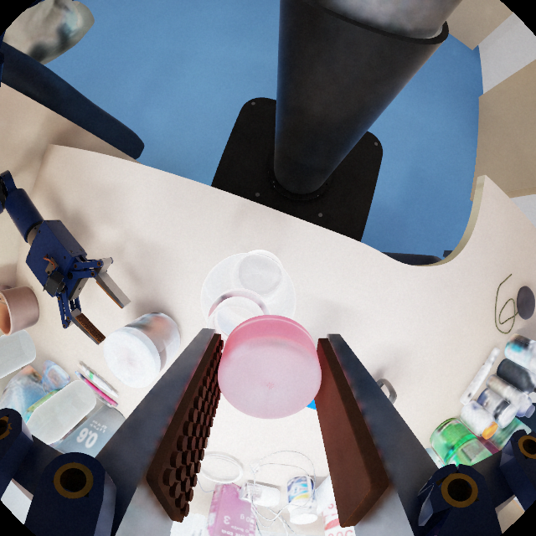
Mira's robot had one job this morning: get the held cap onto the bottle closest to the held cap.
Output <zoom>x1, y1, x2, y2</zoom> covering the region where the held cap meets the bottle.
<zoom>170, 260, 370, 460</zoom>
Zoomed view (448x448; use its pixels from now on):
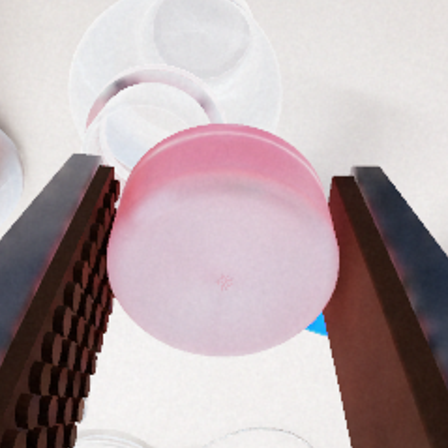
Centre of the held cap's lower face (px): (223, 217)
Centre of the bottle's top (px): (144, 163)
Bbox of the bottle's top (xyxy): [80, 98, 211, 222]
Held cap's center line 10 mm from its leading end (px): (223, 252)
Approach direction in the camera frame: [0.01, -0.09, 1.00]
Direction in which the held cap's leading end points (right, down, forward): [0.01, -0.16, 0.99]
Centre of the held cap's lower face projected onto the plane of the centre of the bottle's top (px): (224, 164)
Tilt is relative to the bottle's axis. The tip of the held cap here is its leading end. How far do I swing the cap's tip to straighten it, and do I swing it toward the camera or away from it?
4°, away from the camera
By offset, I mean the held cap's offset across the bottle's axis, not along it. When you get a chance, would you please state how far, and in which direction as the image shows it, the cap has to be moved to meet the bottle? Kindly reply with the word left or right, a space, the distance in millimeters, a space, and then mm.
left 15.2 mm
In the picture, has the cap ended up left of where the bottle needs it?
No
